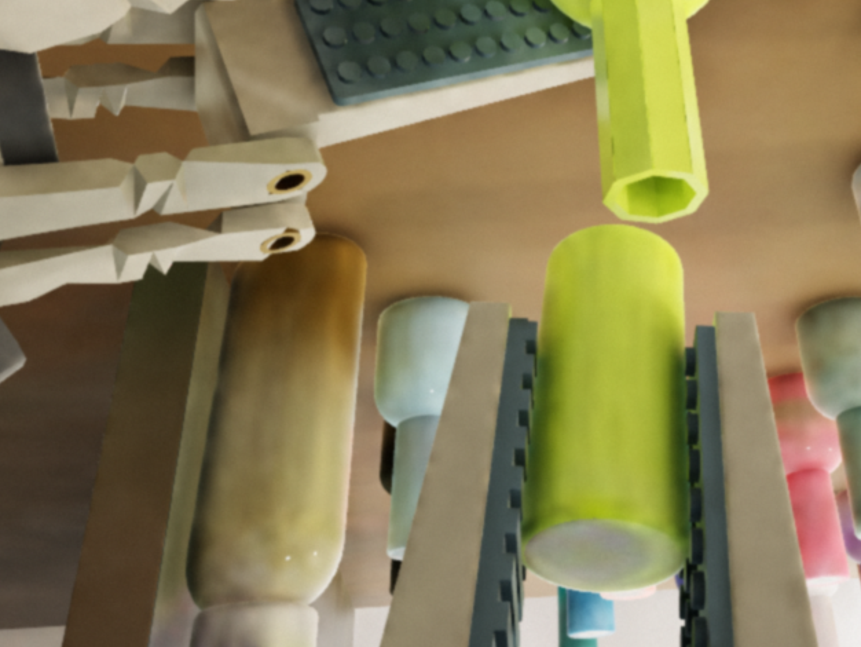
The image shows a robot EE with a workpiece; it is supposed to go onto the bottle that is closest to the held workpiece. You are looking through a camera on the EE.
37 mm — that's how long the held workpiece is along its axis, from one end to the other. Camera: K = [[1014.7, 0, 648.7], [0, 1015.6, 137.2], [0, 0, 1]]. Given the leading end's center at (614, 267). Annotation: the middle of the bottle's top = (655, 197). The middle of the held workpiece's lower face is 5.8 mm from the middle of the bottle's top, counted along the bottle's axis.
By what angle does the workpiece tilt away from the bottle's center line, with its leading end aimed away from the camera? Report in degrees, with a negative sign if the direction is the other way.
+13
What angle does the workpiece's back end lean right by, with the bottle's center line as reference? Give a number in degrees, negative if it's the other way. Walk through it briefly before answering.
Leading end at (614, 267)
30 mm back along its center line: (605, 493)
If it were straight, that would be at (633, 517)
The difference has a component of 23.7 px left
At about 9.62 px/mm, that's 23.7 / 9.62 = 2.5 mm
Its back end leans asin(2.5 / 30) = 5° that way, so its leading end points right
=> -5
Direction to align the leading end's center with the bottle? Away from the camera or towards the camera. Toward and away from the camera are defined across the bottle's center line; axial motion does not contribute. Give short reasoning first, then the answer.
Leading end at (614, 267), bottle at (655, 197)
Gap along the axis ≈ 5.8 mm
Pushed straight on, it lands at (611, 226)
Its miss has a component of 24.9 px away from the camera
Scale that way ≈ 4.1 px/mm
Offset = 24.9 / 4.1 = 6.1 mm
=> Towards
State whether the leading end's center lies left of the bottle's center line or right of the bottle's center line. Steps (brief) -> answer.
Leading end at (614, 267), bottle at (655, 197)
Gap along the axis ≈ 5.8 mm
Pushed straight on, it lands at (611, 226)
Its miss has a component of 46.4 px left
Scale that way ≈ 8.05 px/mm
Offset = 46.4 / 8.05 = 5.8 mm
=> Left
